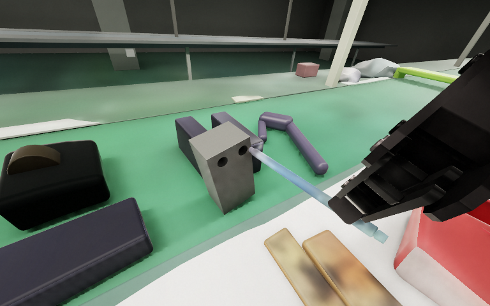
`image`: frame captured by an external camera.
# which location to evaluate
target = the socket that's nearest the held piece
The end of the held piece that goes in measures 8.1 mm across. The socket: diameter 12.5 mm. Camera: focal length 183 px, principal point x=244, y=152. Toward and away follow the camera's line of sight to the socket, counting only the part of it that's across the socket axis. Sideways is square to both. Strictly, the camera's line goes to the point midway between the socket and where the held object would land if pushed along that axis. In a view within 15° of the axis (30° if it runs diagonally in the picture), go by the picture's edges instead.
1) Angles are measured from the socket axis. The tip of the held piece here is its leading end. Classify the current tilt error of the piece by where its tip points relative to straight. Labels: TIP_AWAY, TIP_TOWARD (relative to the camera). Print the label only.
TIP_AWAY
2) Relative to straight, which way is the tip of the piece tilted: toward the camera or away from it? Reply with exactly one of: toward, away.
away
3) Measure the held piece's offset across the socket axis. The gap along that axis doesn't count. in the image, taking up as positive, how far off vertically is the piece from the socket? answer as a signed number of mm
+6 mm
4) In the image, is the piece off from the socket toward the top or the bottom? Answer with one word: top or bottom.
top
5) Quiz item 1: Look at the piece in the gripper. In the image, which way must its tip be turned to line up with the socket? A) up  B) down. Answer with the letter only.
A
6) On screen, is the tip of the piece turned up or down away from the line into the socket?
down
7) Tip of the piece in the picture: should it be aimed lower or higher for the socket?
higher
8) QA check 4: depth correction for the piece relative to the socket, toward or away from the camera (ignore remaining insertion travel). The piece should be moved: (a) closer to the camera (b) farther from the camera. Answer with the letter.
a
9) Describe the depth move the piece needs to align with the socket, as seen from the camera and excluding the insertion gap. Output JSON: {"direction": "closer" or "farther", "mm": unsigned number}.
{"direction": "closer", "mm": 4}
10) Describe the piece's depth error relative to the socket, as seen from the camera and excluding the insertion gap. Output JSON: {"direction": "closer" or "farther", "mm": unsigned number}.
{"direction": "farther", "mm": 4}
